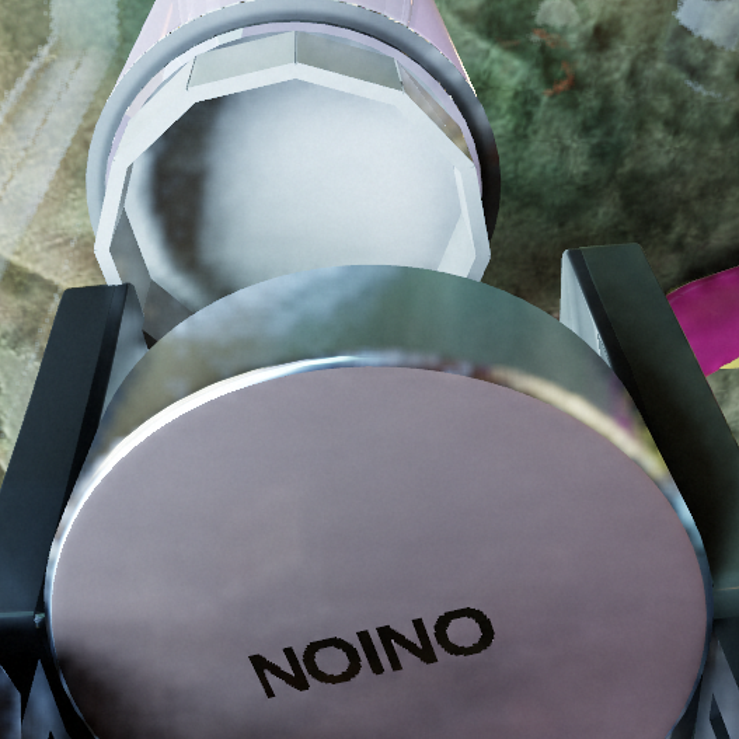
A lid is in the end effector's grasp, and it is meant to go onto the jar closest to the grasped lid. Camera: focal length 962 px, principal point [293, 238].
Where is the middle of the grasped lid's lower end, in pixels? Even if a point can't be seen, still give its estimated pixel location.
[367, 519]
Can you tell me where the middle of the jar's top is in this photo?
[293, 253]
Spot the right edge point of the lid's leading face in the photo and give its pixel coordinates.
[656, 516]
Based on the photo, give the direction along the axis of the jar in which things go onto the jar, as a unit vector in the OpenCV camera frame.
[0.00, -0.49, 0.87]
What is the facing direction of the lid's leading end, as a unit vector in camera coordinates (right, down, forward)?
[0.05, -0.40, 0.92]
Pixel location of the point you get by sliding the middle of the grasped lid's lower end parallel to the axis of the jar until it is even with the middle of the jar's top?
[351, 331]
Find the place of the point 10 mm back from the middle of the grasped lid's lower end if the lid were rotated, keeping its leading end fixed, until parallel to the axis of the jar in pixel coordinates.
[377, 628]
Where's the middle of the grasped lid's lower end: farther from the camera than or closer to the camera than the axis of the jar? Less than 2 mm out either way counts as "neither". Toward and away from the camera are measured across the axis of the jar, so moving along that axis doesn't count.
Farther
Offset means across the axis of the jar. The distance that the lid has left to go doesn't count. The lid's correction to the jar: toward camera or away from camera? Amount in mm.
Toward camera, 9 mm.
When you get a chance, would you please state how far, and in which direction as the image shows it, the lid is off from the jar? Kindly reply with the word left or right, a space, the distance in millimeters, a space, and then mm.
right 5 mm
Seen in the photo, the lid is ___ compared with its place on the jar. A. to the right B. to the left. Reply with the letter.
A
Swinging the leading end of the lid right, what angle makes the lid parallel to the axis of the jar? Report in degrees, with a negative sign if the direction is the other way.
-2
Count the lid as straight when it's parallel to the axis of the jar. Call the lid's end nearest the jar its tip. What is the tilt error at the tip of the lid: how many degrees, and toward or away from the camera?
6° away from the camera
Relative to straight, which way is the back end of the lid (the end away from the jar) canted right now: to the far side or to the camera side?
Camera side
